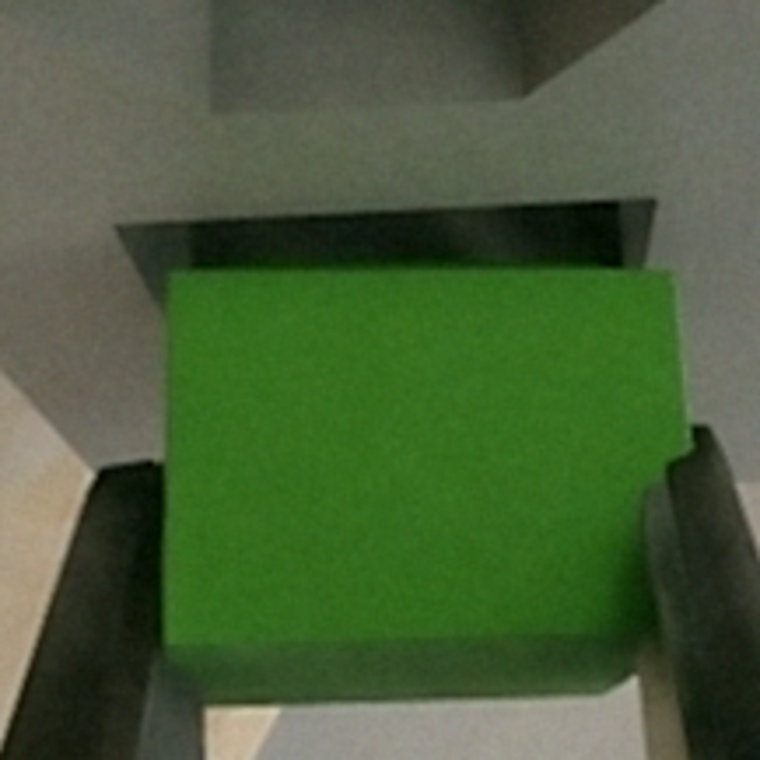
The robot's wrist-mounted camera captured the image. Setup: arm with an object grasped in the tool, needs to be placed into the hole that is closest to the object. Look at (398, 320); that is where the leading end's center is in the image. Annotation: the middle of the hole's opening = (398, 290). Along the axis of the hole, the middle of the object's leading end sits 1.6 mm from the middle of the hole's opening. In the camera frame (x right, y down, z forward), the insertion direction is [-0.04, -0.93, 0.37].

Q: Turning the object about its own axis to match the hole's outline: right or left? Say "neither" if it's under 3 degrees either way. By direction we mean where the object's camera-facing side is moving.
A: left
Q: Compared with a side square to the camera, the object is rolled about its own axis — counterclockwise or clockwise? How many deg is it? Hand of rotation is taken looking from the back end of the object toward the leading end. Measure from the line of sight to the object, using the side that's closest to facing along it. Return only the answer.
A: 6.5 degrees clockwise
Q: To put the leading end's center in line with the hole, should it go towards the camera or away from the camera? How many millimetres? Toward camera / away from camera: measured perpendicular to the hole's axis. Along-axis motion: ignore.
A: 1.6 mm towards
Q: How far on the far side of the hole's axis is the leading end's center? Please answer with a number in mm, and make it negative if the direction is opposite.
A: 1.6
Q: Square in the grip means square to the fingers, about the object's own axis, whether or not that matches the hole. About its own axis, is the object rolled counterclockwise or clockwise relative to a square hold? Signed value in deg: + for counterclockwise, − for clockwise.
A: -9.5
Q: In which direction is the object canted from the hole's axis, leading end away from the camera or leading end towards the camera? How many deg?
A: 0.5 degrees away
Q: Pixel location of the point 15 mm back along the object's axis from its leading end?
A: (406, 538)
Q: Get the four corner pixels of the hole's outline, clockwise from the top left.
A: (110, 223), (659, 196), (629, 344), (190, 365)
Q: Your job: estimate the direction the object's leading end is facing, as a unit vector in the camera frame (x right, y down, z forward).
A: [-0.04, -0.93, 0.38]
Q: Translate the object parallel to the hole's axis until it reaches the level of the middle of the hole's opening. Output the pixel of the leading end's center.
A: (397, 297)
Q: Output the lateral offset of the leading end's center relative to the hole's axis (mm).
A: 1.6
